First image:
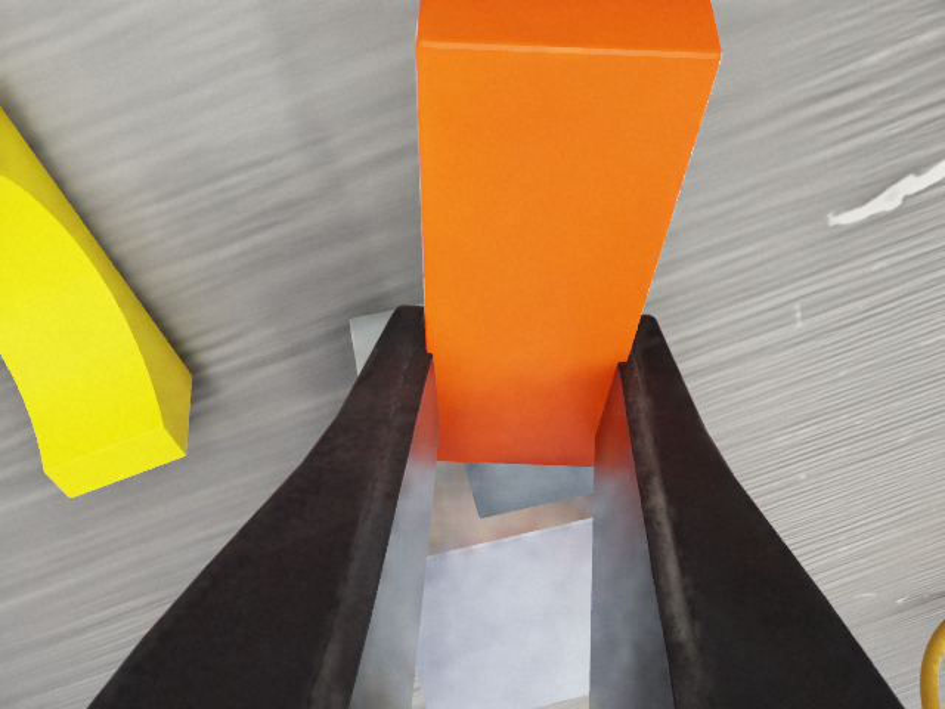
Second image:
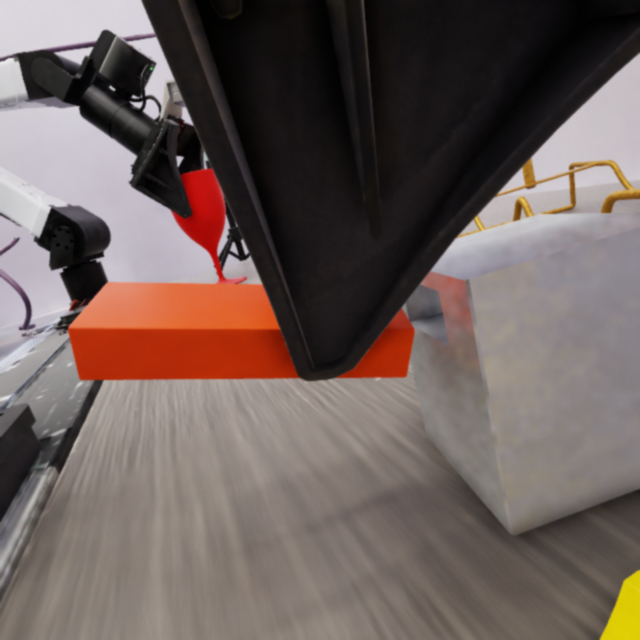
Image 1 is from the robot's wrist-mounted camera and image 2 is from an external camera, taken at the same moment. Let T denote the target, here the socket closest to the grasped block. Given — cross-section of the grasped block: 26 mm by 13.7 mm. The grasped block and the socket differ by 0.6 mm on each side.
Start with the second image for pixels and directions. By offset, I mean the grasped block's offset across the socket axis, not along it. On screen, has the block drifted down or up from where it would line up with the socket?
Down

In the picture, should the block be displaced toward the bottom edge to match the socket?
No

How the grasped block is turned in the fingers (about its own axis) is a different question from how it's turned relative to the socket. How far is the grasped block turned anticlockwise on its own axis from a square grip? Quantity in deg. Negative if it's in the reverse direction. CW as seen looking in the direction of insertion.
+2.6

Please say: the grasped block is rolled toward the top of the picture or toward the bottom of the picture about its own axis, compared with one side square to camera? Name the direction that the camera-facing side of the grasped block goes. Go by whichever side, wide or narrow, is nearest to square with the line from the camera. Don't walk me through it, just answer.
Down

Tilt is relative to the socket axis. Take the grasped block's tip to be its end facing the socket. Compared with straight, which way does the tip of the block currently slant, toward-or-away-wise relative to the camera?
Away from the camera

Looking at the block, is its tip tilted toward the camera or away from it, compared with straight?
away

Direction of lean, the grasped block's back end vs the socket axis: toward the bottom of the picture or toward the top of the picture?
Up

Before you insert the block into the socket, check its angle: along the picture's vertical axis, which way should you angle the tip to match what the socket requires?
Up

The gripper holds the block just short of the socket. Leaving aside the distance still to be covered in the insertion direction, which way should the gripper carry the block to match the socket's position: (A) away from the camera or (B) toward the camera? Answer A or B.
A

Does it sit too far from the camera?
No.

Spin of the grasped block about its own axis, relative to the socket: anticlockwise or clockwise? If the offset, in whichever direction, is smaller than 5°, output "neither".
Clockwise

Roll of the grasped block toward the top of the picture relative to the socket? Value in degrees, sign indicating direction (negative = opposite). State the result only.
-14.1
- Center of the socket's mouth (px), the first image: (548,467)
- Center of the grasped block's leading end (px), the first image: (512,427)
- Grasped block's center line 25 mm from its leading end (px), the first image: (523,337)
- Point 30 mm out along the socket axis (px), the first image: (540,327)
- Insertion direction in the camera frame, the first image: [0.10, 0.76, 0.64]
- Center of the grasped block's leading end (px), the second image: (397,328)
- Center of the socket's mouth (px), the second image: (422,309)
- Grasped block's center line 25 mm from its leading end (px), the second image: (303,328)
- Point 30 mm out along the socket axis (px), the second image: (319,340)
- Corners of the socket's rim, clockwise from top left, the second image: (399,277), (438,291), (449,347), (409,322)
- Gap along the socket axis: 10 mm
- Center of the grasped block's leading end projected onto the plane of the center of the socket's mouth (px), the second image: (431,318)
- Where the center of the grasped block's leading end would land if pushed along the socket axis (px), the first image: (516,467)

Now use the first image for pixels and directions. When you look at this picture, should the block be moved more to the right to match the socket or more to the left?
right

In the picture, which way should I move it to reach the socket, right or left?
right
